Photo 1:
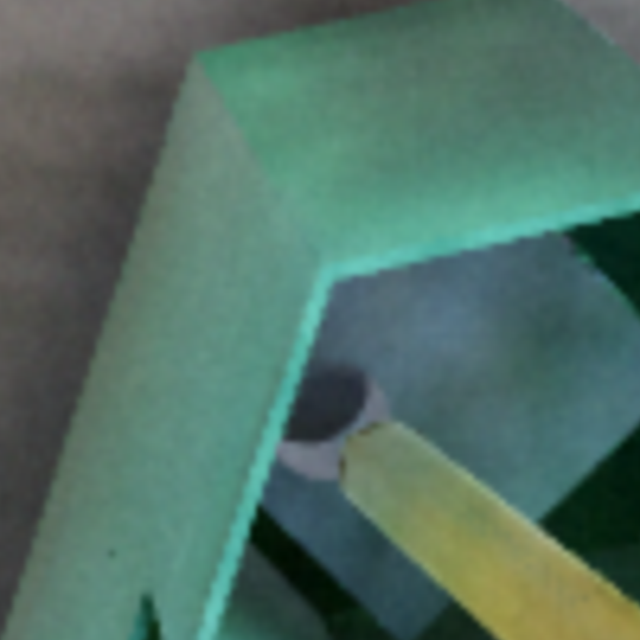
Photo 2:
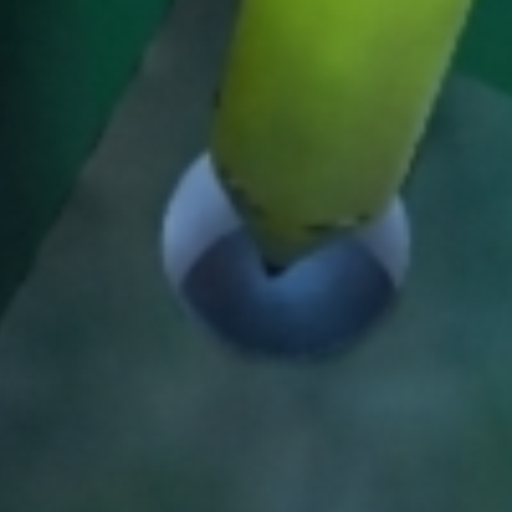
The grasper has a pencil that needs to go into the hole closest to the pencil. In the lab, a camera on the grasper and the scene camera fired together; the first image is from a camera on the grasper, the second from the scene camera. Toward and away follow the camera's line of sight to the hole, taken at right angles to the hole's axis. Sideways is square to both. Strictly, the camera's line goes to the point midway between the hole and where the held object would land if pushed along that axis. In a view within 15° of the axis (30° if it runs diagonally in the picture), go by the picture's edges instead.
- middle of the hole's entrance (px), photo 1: (328, 420)
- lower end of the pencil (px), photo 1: (347, 435)
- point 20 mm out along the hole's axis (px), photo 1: (363, 484)
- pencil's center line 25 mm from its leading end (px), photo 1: (409, 489)
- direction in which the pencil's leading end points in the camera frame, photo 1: [-0.21, -0.10, 0.97]
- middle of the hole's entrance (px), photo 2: (285, 241)
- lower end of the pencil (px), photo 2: (272, 270)
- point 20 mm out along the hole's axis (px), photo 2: (282, 64)
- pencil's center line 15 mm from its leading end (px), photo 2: (309, 150)
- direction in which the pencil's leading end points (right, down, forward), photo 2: [-0.10, 0.27, 0.96]
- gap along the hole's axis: 1.2 mm
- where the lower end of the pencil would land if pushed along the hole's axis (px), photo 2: (273, 280)
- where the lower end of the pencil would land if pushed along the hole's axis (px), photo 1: (345, 432)

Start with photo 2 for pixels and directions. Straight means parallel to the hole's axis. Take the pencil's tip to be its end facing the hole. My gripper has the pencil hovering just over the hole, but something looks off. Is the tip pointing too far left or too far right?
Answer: Too far left.

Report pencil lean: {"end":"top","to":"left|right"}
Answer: {"end":"top","to":"right"}

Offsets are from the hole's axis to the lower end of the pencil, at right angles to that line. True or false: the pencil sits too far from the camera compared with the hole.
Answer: False
